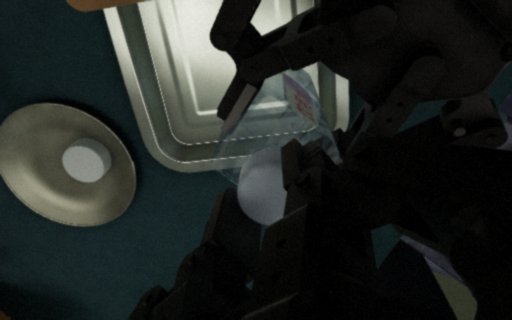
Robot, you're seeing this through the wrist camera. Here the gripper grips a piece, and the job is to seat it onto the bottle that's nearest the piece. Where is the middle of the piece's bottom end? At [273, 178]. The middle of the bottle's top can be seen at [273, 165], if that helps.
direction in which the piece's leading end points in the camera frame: [0.05, -0.39, 0.92]
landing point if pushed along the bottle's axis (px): [273, 165]
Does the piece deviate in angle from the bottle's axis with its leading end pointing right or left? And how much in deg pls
0.3° right
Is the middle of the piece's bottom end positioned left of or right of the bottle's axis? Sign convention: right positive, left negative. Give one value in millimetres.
-0.2
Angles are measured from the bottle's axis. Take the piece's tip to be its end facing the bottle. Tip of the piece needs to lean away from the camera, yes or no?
No
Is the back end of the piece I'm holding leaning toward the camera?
Yes.
